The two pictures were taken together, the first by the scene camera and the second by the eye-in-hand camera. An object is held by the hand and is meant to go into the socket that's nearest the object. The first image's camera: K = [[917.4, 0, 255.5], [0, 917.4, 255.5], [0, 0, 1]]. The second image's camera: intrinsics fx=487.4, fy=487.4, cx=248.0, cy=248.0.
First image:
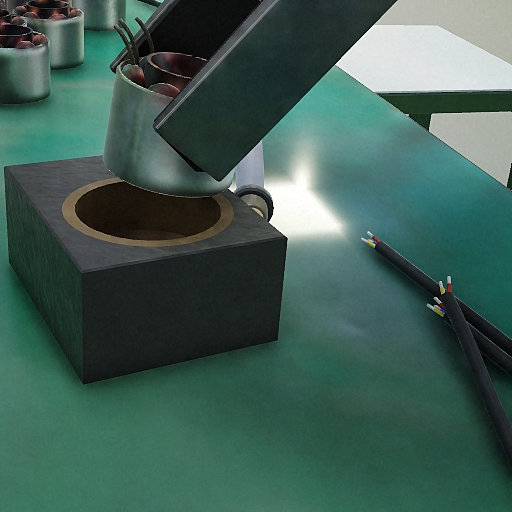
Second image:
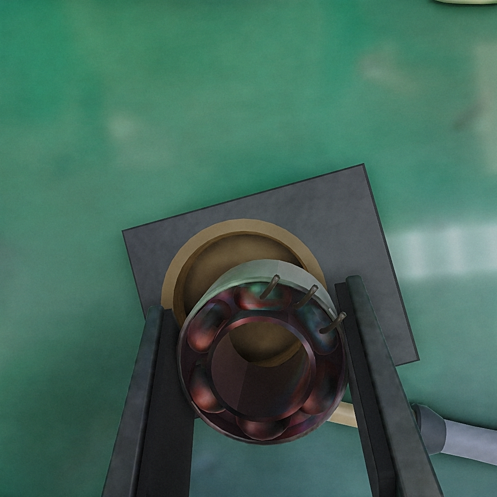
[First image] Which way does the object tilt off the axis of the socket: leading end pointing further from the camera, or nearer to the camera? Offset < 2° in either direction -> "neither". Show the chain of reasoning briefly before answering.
If it were straight, the object would be seen about 68° from end-on
It's seen about 68° from end-on
Its back end leans 68 - 68 = 0°
So: neither
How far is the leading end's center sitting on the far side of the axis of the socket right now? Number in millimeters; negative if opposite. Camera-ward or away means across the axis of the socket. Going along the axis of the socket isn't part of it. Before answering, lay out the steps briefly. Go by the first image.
Leading end at (168, 169), socket at (148, 208)
Gap along the axis ≈ 11.0 mm
Pushed straight in, it lands at (167, 198)
Its miss has a component of 10.7 px further from the camera
Scale that way ≈ 1.18 px/mm
Offset = 10.7 / 1.18 = 9.1 mm
So: 9.1
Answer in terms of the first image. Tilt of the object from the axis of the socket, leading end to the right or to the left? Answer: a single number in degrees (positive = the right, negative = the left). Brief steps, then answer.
Leading end at (168, 169)
30 mm back along its center line: (184, 86)
If it were straight, that would be at (170, 84)
The difference has a component of 13.5 px to the right
At about 3.04 px/mm, that's 13.5 / 3.04 = 4.4 mm
Its back end leans asin(4.4 / 30) = 8° that way, so its leading end points to the left
So: -8
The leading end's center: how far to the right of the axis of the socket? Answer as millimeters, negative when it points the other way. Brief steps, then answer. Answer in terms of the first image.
Leading end at (168, 169), socket at (148, 208)
Gap along the axis ≈ 11.0 mm
Pushed straight in, it lands at (167, 198)
Its miss has a component of 18.0 px to the right
Scale that way ≈ 2.91 px/mm
Offset = 18.0 / 2.91 = 6.2 mm
So: 6.2
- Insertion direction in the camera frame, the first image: [-0.07, 0.89, 0.45]
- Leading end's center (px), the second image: (267, 328)
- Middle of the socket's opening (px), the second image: (243, 302)
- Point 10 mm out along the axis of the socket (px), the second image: (242, 304)
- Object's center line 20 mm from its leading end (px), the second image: (264, 348)
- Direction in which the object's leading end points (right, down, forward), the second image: [0.08, -0.12, 0.99]
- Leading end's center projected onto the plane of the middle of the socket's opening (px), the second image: (267, 324)
